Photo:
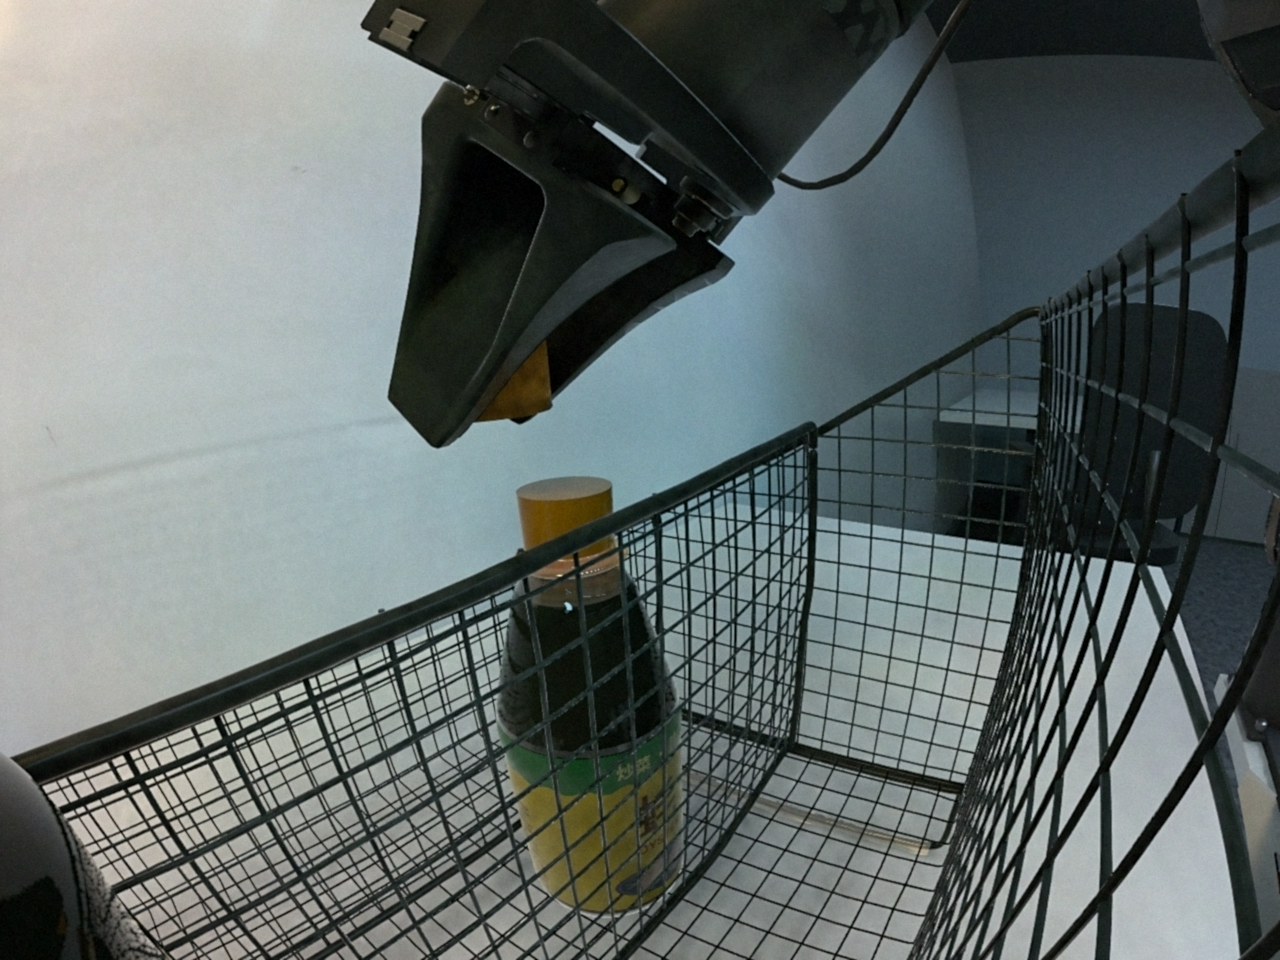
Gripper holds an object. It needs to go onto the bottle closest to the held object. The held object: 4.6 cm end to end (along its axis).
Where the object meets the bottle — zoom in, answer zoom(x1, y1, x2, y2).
zoom(350, 250, 740, 640)
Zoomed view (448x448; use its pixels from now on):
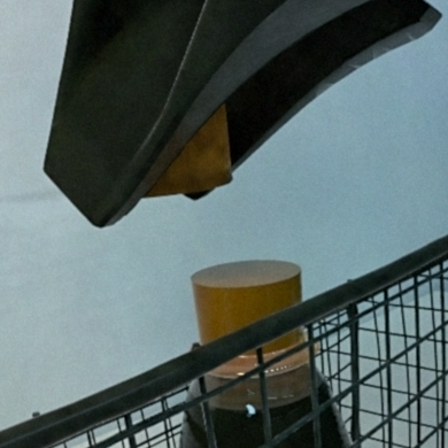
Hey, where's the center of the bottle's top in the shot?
(245, 272)
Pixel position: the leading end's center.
(165, 188)
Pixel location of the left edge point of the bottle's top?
(189, 278)
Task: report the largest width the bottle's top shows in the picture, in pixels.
111
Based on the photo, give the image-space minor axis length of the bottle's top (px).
26
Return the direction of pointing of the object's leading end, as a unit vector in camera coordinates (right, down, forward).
[0.06, 0.97, 0.25]
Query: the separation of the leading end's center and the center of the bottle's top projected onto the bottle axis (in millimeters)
20.3
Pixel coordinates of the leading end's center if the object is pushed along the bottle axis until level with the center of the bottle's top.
(174, 275)
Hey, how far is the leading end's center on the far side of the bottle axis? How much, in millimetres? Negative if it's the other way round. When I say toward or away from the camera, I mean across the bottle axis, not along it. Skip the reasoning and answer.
+4.2
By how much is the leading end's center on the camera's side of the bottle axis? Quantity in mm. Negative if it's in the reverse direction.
-4.2
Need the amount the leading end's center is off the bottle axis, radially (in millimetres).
16.8
